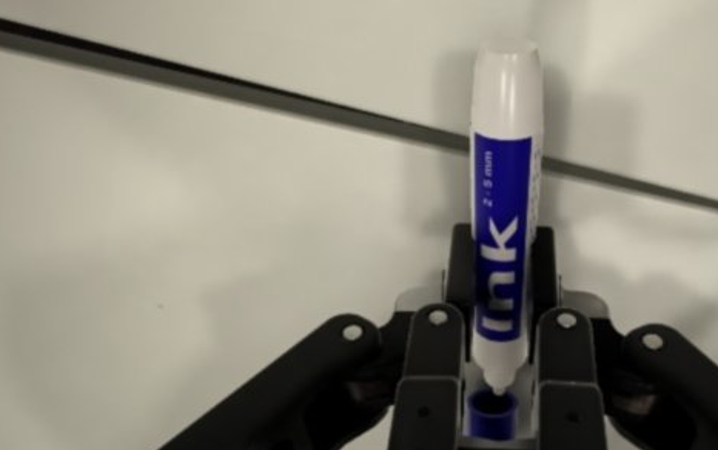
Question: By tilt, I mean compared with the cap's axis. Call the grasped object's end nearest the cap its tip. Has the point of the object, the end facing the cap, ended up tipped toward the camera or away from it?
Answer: Away from it

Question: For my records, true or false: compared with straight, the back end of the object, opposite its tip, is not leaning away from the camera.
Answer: True

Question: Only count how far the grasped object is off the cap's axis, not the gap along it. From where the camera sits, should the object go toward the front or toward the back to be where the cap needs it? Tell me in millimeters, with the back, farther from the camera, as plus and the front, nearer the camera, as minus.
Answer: +3 mm

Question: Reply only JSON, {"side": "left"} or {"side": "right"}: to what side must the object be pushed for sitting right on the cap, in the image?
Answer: {"side": "left"}
